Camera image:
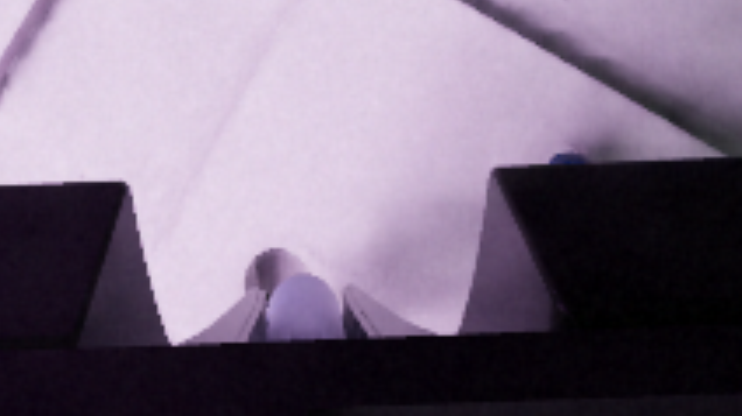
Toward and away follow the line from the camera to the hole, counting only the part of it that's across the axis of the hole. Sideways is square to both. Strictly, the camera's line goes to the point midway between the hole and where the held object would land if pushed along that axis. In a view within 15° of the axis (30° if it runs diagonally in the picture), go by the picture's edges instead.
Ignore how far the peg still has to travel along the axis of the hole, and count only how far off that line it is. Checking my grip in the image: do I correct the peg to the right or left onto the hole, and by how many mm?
Left, 7 mm
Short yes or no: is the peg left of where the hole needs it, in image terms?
No
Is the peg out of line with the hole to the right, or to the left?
right
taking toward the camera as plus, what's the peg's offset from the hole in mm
+7 mm
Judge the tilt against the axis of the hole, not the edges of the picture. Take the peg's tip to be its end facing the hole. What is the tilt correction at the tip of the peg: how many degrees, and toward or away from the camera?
11° toward the camera
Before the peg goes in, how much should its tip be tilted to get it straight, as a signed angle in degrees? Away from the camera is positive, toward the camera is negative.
-11°
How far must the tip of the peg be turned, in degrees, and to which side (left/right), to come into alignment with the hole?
5 degrees, right
